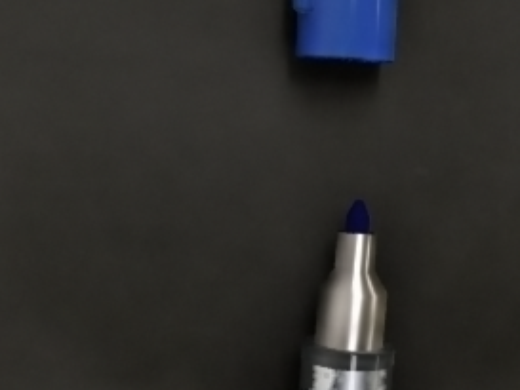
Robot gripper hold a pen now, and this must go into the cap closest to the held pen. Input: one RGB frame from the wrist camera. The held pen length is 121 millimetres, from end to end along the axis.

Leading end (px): (359, 198)
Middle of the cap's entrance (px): (344, 59)
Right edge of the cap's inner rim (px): (381, 62)
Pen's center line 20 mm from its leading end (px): (351, 304)
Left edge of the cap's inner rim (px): (307, 57)
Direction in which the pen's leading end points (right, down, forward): [0.05, -0.97, -0.23]
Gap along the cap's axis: 25.5 mm
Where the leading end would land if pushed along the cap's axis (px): (368, 61)
